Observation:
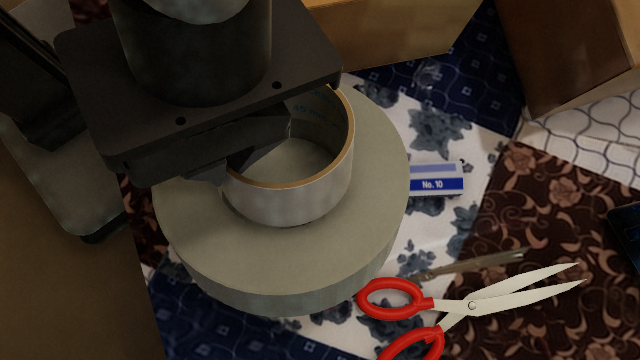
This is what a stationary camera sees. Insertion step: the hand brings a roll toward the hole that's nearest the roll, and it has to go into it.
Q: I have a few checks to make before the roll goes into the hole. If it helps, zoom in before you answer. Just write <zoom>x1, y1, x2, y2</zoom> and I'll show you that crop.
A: <zoom>180, 50, 430, 300</zoom>
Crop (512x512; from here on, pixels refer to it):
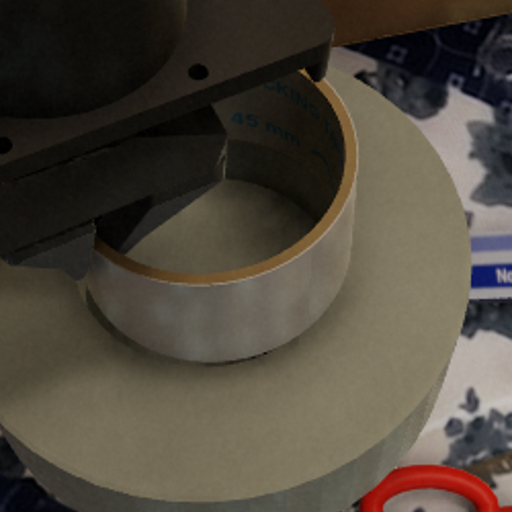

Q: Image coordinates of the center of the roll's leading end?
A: (216, 239)

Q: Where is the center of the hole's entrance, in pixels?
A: (207, 243)

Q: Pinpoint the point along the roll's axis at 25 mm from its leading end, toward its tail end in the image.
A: (210, 193)

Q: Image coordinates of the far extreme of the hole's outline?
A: (196, 135)

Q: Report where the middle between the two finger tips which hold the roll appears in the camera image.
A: (85, 254)

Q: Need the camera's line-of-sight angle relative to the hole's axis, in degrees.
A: 31°

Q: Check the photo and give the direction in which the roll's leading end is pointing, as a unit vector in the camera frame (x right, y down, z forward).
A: [0.01, 0.50, 0.86]

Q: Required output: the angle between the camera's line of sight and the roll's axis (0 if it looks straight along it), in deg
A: 32°

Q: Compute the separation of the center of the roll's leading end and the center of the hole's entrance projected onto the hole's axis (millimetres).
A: 7.6 mm

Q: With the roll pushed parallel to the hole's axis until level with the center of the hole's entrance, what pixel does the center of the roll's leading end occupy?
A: (217, 251)

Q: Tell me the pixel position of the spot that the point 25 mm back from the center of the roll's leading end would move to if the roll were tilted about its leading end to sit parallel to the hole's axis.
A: (211, 194)

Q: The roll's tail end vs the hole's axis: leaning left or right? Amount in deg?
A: Left, 1°

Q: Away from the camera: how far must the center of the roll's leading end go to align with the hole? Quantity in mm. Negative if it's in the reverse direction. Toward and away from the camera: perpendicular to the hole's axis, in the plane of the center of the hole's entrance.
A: 3.3

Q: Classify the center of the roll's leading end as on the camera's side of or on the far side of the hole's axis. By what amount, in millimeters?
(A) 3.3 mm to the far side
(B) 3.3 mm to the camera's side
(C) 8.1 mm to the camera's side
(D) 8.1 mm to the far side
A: B
